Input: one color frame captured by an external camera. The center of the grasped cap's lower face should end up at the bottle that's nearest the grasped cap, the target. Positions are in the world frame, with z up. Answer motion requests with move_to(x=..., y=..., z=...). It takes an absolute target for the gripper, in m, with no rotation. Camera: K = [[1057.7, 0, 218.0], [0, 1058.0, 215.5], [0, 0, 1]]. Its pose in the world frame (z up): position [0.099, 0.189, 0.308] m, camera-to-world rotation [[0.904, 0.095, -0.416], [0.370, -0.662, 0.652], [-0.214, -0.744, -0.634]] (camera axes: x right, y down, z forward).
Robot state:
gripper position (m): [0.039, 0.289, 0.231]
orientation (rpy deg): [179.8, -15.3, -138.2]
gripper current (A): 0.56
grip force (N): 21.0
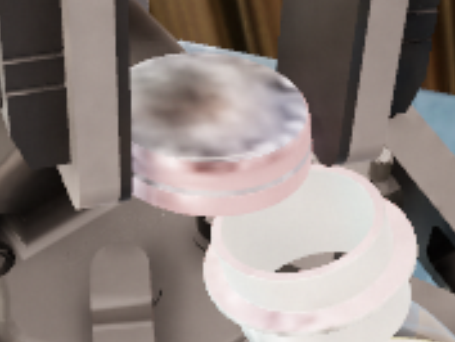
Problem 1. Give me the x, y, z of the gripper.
[0.039, 0.289, 0.231]
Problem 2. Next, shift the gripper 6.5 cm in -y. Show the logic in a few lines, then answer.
Now at [0.039, 0.289, 0.231]
Move by [0.000, -0.065, 0.000]
x: 0.039 + 0.000 = 0.039
y: 0.289 - 0.065 = 0.224
z: 0.231 + 0.000 = 0.231
So: move_to(x=0.039, y=0.224, z=0.231)
